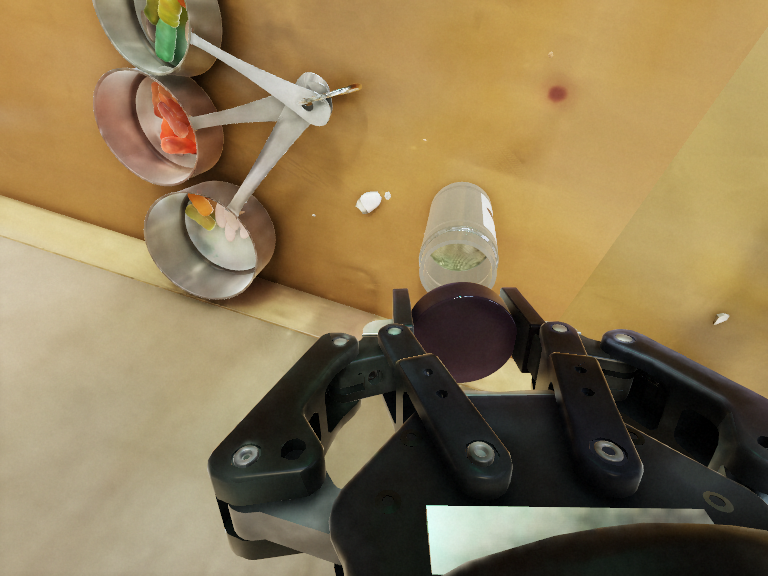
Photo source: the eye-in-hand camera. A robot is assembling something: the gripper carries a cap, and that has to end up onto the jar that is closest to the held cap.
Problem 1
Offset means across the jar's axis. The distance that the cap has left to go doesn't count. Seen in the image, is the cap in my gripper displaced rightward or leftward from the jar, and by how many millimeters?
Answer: Rightward, 1.4 mm
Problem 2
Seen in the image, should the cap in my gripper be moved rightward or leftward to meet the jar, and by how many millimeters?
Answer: Leftward, 1.4 mm
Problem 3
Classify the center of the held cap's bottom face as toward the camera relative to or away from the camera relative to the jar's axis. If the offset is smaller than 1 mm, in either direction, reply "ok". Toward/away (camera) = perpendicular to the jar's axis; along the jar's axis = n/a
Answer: Away
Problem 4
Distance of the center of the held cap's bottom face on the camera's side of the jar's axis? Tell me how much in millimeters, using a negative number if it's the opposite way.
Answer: -5.5
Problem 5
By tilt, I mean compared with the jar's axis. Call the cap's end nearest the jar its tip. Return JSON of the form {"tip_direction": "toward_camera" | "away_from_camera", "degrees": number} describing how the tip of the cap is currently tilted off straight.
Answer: {"tip_direction": "away_from_camera", "degrees": 5}
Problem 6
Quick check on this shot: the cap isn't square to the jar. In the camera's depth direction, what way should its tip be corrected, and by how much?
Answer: Toward the camera, 5°
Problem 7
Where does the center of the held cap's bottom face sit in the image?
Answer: (457, 326)
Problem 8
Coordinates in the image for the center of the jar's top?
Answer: (457, 274)
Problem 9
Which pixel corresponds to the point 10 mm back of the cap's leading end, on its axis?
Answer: (461, 340)
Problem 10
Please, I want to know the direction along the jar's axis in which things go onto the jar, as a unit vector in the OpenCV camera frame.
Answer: [0.19, -0.55, 0.81]
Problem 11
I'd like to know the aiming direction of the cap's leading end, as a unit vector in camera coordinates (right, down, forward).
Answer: [0.01, -0.48, 0.88]
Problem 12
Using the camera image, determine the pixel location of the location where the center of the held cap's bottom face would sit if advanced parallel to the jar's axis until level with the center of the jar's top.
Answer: (459, 283)
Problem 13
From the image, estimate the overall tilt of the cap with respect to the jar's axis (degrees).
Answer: 12
